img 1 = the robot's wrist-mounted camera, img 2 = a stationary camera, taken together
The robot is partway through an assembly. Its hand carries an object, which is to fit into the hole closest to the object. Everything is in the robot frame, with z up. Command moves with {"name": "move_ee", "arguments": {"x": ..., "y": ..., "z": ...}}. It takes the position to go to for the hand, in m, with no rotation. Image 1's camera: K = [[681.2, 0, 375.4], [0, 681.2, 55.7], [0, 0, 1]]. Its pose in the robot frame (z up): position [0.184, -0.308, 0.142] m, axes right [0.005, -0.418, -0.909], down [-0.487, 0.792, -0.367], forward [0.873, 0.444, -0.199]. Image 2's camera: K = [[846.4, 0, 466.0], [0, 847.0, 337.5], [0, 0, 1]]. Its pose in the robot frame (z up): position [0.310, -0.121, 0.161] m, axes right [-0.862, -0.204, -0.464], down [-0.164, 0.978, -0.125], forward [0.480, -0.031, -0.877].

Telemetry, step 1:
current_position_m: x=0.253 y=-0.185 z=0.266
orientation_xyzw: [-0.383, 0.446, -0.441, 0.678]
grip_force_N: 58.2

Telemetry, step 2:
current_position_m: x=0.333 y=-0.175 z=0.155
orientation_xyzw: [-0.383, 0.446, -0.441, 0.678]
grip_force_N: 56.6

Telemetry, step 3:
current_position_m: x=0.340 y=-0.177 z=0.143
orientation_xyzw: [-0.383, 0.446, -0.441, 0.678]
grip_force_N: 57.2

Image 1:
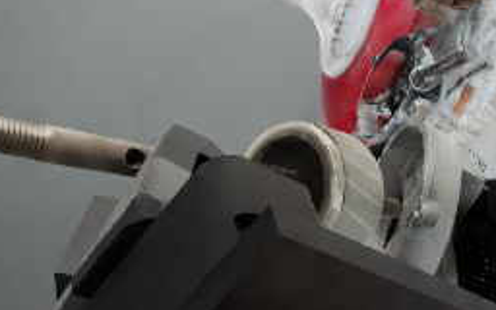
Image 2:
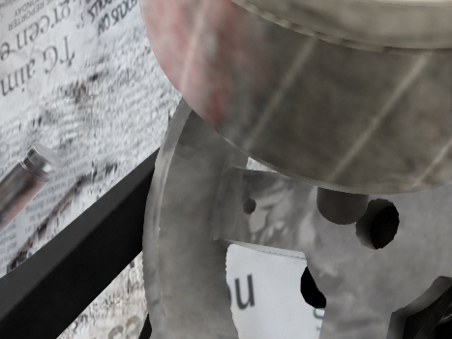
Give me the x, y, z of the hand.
x=0.340 y=-0.177 z=0.143

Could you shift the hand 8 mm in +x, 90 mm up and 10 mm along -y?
{"name": "move_ee", "arguments": {"x": 0.348, "y": -0.187, "z": 0.233}}
